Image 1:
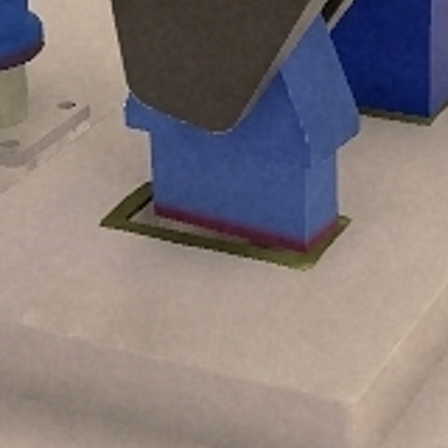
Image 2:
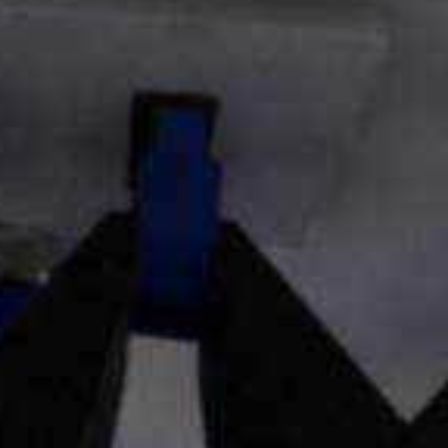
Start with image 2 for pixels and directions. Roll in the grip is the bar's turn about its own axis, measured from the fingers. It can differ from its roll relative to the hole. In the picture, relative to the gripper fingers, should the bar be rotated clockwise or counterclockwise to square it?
It should be rotated counterclockwise.

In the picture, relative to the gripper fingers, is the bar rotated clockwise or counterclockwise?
It's rotated clockwise.

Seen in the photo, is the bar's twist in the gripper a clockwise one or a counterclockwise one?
It's a clockwise twist.

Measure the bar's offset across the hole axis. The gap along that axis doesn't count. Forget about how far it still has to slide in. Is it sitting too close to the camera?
Yes

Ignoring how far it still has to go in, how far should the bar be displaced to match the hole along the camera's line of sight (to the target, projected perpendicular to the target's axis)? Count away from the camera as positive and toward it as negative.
+2.5 mm

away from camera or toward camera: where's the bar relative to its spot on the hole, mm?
toward camera, 2.5 mm

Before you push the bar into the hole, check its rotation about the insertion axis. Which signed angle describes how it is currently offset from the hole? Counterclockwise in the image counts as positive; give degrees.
-5°

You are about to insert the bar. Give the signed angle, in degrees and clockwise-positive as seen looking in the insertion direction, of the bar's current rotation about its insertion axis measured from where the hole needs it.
+5°

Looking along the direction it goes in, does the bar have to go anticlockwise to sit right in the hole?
Yes
